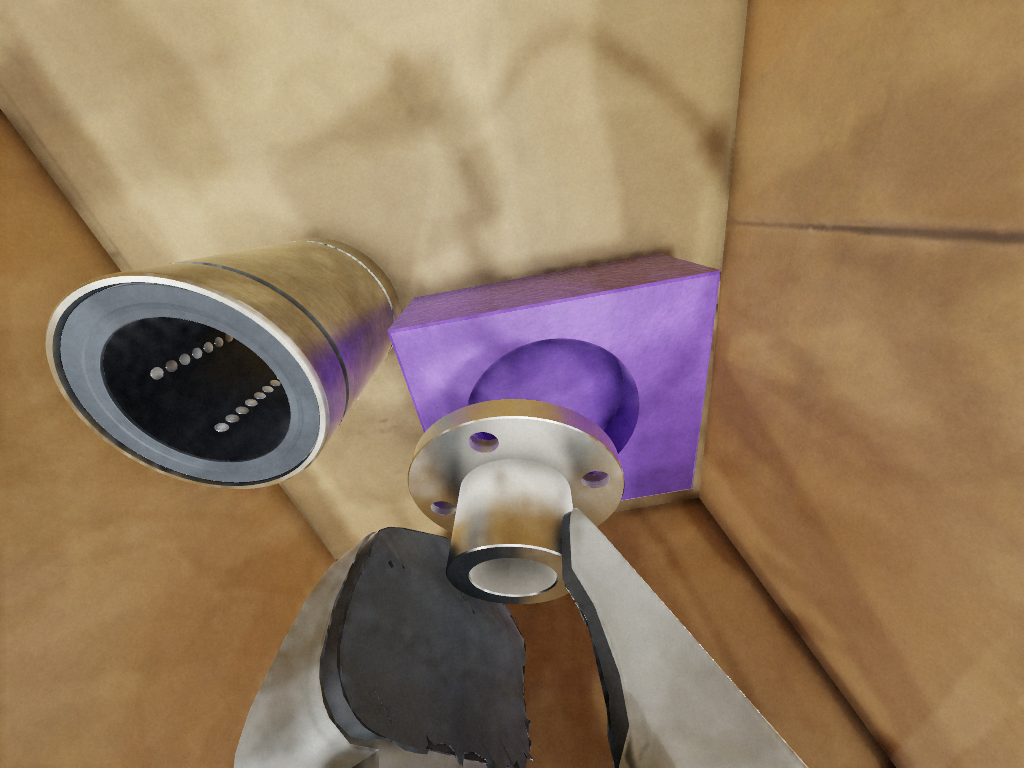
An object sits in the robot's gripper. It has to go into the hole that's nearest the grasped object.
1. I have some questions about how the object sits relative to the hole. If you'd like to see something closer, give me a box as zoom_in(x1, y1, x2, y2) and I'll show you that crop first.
zoom_in(250, 190, 700, 640)
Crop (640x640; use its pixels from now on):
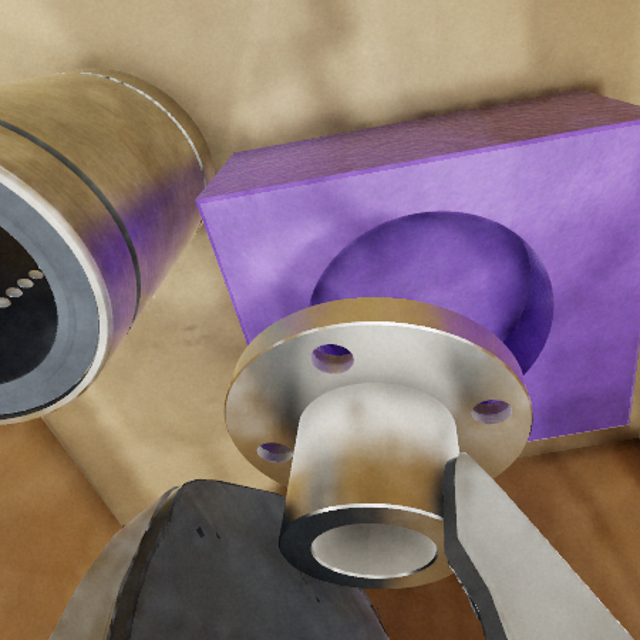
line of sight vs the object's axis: 53 deg
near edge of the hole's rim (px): (412, 214)
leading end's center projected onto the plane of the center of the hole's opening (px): (370, 329)
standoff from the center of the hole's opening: 0.0258 m
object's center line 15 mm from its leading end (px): (376, 480)
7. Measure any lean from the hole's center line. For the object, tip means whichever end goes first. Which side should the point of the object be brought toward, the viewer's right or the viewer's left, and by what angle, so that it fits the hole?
The viewer's left, 7°
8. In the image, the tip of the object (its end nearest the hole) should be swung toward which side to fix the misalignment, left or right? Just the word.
left
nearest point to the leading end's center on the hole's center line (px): (453, 403)
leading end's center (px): (377, 405)
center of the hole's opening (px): (431, 328)
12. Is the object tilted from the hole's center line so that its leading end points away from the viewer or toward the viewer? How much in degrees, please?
toward, 9 deg
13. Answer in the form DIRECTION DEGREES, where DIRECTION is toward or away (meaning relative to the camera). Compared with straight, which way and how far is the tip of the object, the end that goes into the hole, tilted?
toward 9
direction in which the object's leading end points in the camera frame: [0.03, -0.61, 0.79]
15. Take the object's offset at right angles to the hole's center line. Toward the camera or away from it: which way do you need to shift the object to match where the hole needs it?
Away
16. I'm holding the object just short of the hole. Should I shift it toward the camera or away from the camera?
I should shift it away from the camera.
